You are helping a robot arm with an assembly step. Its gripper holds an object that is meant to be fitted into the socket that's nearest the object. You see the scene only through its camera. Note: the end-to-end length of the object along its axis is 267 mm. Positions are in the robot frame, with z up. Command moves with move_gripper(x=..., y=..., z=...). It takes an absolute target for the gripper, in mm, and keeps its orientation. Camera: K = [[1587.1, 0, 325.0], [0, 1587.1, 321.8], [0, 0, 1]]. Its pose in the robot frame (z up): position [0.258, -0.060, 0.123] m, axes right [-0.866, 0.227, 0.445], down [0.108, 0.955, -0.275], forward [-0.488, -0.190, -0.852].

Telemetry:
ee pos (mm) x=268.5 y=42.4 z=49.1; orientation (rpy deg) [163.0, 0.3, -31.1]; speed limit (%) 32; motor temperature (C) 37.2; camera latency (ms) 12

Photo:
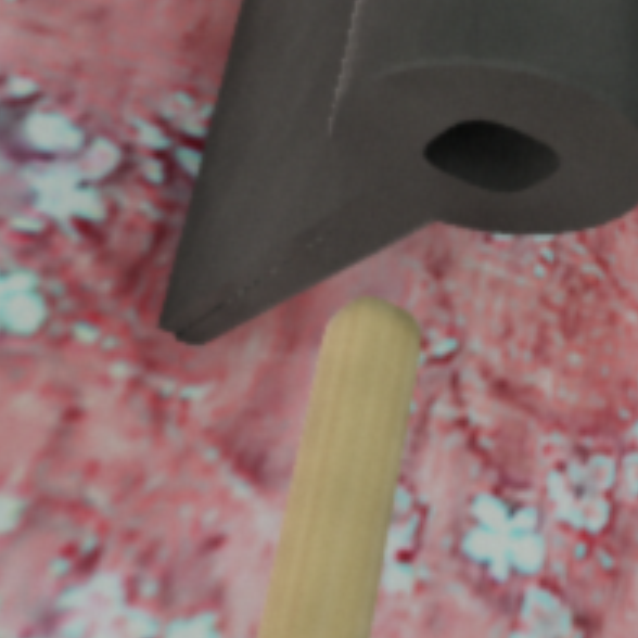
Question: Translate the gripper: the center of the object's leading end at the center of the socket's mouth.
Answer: move_gripper(x=254.6, y=30.9, z=49.4)
